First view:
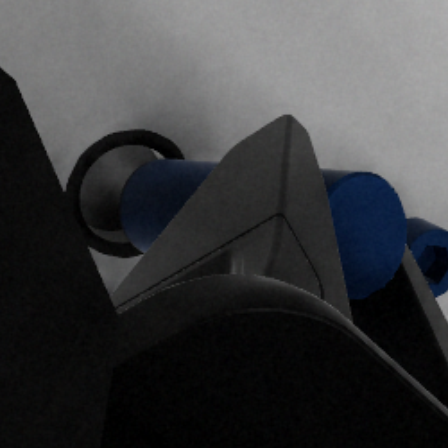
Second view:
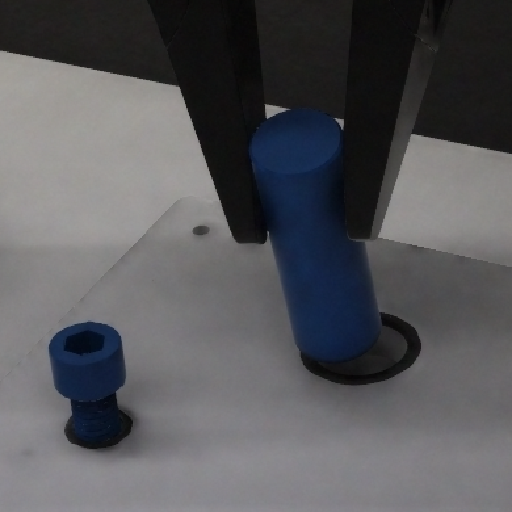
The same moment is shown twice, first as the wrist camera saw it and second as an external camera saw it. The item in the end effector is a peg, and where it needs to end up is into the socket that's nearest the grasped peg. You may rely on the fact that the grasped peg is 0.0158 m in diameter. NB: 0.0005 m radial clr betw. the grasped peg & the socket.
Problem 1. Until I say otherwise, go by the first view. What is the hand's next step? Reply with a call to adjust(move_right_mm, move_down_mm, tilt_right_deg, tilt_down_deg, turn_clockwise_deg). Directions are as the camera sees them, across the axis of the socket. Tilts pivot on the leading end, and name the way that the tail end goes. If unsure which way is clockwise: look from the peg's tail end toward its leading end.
adjust(-3.7, -1.2, -12, 9, 0)
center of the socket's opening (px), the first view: (129, 195)
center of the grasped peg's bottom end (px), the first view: (160, 206)
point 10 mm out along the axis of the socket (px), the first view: (148, 210)
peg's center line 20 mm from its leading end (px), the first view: (229, 216)
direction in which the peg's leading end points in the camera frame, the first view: [-0.59, 0.00, 0.81]
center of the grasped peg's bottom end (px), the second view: (337, 330)
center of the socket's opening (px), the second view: (360, 347)
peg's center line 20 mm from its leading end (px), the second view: (321, 257)
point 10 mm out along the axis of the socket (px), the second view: (355, 301)
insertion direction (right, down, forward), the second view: [0.11, 0.84, 0.53]
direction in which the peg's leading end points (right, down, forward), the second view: [0.19, 0.67, 0.72]
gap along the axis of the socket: 0.49 cm
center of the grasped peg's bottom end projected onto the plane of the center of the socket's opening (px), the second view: (339, 352)
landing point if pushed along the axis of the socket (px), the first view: (150, 199)
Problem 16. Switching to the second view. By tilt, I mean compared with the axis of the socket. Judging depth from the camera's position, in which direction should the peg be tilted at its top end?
Away from the camera's position
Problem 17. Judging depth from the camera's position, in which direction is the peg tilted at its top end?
Toward the camera's position
